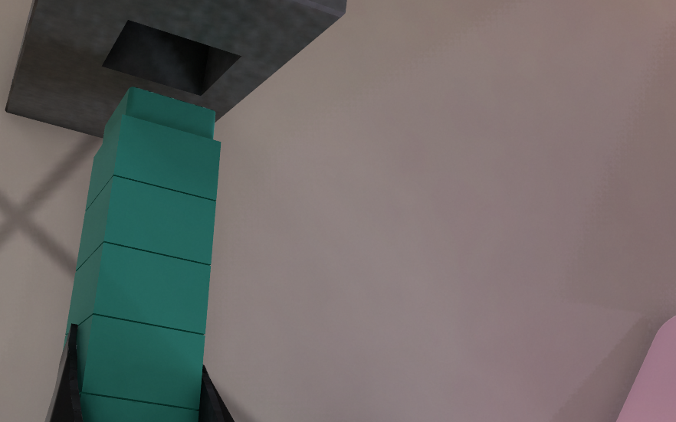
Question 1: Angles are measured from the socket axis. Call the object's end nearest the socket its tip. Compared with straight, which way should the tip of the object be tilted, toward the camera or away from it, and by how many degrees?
Toward the camera, 8.8°
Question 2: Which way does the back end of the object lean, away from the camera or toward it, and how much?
Toward the camera, 8.8 degrees.
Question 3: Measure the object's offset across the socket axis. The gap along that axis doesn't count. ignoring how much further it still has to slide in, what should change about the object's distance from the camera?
make it closer
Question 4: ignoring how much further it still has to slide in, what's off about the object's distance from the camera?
it's too far
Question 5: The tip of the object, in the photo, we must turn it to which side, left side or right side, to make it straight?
right
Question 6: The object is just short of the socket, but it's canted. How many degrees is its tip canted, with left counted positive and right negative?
+3.2°
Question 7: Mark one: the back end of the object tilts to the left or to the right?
right
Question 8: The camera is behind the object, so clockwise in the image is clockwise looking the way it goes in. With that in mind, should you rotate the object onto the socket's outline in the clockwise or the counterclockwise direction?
Rotate it in the counterclockwise direction.
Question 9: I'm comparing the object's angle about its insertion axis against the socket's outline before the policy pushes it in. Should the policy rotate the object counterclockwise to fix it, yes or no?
Yes.
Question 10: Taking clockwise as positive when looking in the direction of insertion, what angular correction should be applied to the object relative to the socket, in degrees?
-1.9°
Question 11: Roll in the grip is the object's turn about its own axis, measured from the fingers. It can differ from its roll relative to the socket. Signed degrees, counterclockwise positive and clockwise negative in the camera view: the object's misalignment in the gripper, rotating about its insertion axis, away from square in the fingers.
-1.9°
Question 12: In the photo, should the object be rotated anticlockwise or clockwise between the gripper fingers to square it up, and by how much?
It should be rotated 1.9° anticlockwise between the fingers.
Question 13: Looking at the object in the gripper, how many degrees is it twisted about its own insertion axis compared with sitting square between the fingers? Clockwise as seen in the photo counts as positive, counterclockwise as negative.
1.9°
